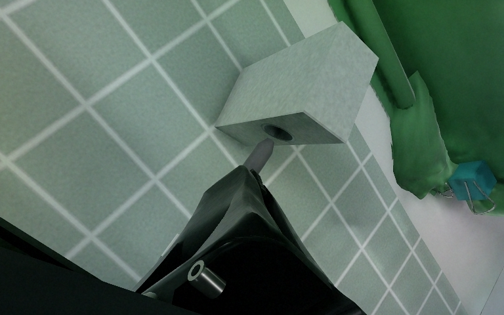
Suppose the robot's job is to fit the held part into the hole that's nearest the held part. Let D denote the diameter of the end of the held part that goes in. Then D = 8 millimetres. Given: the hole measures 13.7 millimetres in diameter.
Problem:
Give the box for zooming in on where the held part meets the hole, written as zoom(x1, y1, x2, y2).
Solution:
zoom(210, 100, 310, 200)
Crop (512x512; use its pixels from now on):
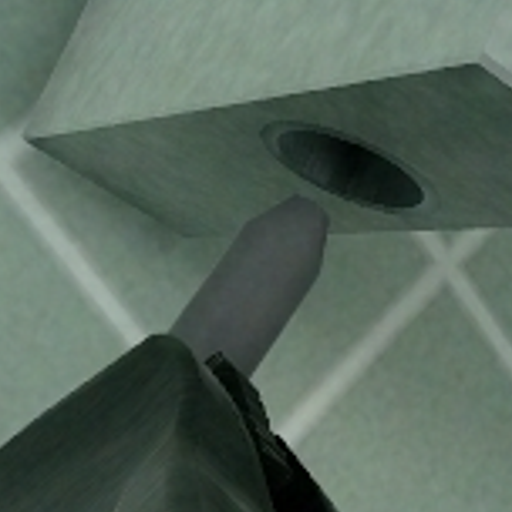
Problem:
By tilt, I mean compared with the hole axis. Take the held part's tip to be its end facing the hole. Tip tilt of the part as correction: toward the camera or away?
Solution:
As correction, the tip should be tilted 11° toward the camera.
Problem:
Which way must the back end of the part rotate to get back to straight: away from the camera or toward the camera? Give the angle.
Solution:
Away from the camera, 11°
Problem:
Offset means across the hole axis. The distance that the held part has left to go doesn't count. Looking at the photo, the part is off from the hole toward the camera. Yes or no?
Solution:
No
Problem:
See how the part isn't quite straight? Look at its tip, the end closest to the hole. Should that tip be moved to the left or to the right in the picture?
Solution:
Left
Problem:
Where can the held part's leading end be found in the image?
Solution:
[310, 209]
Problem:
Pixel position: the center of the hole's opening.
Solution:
[349, 170]
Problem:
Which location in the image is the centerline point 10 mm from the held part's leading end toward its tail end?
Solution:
[250, 294]
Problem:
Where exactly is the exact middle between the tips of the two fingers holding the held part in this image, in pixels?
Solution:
[149, 455]
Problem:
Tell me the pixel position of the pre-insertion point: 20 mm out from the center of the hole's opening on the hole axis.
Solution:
[258, 375]
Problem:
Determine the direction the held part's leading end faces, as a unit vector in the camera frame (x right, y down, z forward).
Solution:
[0.53, -0.76, 0.38]
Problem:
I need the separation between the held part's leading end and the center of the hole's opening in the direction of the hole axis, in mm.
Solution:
4.2
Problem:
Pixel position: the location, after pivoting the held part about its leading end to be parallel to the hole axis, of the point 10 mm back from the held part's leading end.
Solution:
[264, 310]
